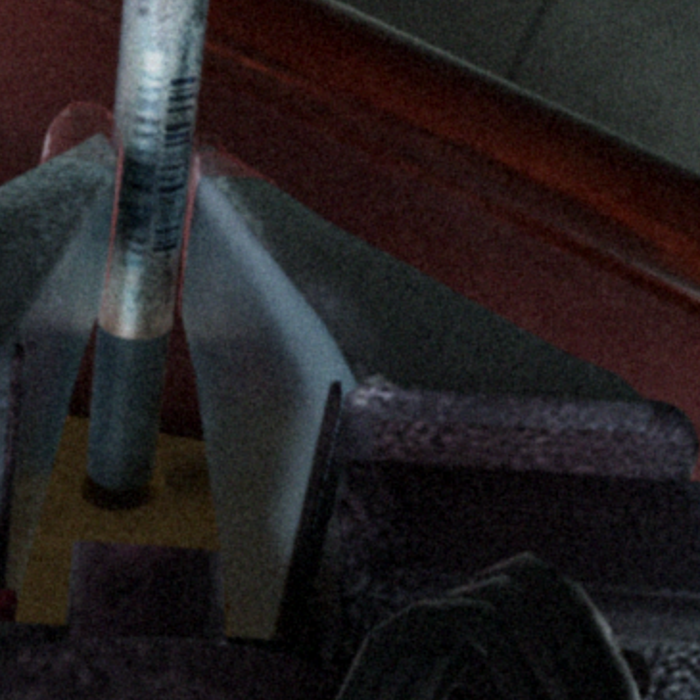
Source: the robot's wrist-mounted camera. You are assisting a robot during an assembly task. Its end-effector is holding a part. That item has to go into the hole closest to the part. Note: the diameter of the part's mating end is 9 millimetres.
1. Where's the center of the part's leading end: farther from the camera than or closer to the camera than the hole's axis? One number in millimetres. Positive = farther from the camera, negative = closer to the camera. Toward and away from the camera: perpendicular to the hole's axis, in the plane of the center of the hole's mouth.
-4.0
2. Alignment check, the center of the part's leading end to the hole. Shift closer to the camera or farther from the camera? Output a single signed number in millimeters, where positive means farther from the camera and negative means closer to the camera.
4.0
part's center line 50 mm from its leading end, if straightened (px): (74, 112)
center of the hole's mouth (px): (122, 485)
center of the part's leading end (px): (119, 474)
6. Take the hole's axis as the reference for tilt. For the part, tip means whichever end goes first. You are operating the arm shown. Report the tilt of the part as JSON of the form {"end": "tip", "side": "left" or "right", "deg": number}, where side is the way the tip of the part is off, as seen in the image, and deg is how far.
{"end": "tip", "side": "left", "deg": 11}
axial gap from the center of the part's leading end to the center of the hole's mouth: 4.5 mm
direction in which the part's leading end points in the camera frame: [-0.10, 0.89, 0.45]
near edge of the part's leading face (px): (122, 494)
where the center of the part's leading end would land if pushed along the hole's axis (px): (123, 503)
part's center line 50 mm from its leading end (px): (155, 108)
